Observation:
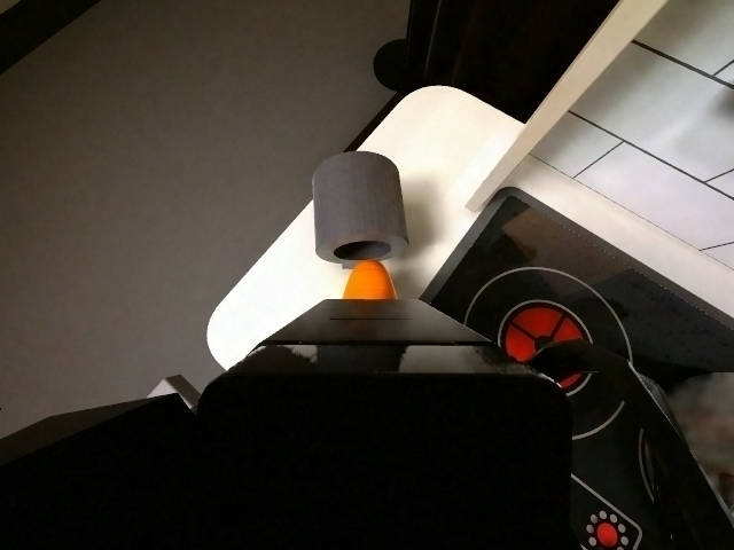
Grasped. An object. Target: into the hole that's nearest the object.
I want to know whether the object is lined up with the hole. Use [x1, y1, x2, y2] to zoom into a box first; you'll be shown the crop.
[290, 180, 440, 330]
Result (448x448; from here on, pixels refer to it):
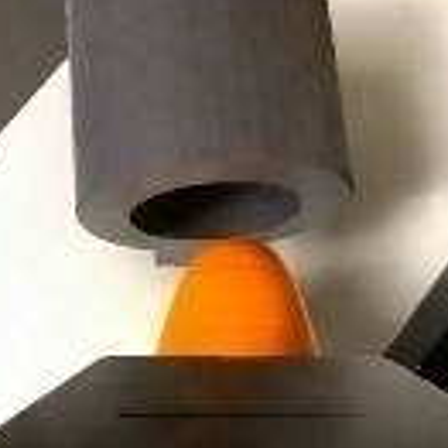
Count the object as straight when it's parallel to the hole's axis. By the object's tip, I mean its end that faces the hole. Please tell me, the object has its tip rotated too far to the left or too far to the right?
Too far to the right.
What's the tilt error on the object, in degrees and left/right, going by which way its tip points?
6° right
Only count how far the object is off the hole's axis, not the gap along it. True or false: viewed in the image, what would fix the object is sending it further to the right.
False
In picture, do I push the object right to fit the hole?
No
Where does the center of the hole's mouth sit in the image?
[216, 214]
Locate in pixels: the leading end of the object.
[238, 240]
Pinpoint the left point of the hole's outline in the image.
[129, 222]
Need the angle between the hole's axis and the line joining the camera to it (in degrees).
72
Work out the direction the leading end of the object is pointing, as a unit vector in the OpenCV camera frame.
[0.01, -0.98, 0.22]
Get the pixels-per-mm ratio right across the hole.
5.3
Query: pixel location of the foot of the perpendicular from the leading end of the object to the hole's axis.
[218, 239]
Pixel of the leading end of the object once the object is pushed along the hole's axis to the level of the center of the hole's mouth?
[235, 215]
